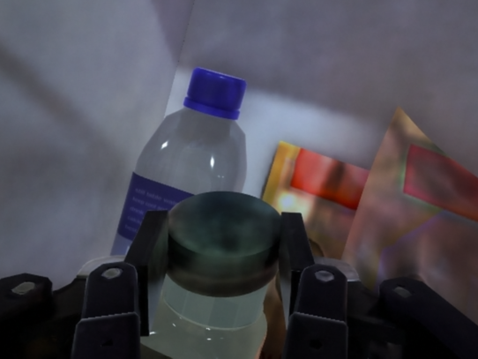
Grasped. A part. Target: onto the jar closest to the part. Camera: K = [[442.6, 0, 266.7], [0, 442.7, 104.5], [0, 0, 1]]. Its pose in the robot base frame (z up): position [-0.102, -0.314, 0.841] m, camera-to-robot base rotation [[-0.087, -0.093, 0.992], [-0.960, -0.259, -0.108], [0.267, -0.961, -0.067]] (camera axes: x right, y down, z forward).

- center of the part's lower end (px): (222, 255)
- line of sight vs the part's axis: 54°
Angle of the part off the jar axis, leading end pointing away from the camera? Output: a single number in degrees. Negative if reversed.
13
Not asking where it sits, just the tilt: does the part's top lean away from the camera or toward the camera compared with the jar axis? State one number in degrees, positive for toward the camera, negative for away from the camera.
13
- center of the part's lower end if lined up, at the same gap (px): (224, 253)
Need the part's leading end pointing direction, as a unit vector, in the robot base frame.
[0.20, -0.18, -0.96]
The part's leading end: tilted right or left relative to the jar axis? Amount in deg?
right, 9°
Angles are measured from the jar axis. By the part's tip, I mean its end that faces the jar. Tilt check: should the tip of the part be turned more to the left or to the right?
left
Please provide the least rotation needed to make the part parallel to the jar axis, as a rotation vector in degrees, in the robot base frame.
[10, 12, 0]
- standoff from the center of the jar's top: 6.2 mm
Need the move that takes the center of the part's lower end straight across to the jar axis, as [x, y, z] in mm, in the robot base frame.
[2.3, -0.7, 0.0]
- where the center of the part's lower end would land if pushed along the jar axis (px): (217, 271)
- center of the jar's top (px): (219, 268)
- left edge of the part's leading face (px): (163, 248)
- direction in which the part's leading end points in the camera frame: [-0.10, 0.95, 0.28]
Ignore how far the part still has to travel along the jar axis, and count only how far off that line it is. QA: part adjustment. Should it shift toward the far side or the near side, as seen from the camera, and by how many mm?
Far side, 2.3 mm
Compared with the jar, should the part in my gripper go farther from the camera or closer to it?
It should go farther from the camera.
